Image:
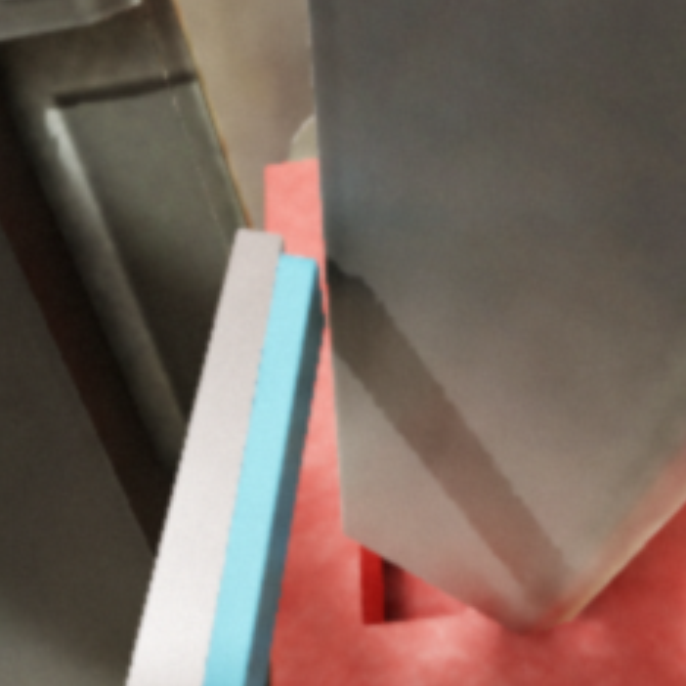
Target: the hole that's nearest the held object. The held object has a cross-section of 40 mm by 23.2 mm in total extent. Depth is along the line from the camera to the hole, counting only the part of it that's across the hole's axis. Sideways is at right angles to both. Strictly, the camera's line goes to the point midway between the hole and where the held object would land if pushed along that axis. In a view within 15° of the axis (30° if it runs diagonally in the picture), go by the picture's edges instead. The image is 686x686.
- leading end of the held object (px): [482, 535]
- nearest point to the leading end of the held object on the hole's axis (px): [466, 528]
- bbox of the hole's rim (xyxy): [359, 470, 595, 625]
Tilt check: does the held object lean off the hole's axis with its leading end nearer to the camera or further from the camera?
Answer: further
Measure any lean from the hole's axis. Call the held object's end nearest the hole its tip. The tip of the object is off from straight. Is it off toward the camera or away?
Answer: away
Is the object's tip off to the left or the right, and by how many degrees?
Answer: The left, 10°
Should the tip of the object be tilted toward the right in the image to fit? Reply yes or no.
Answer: yes
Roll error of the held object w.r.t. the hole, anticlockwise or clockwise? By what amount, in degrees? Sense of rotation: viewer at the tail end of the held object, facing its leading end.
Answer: clockwise, 34°
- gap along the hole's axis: 9.2 mm
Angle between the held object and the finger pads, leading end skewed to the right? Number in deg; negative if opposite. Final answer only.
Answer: -1
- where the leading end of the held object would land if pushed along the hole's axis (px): [490, 550]
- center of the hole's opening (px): [475, 544]
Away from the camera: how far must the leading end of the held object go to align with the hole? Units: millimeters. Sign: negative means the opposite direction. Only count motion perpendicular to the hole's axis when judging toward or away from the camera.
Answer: 2.3
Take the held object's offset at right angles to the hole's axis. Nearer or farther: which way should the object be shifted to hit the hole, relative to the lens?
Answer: Farther
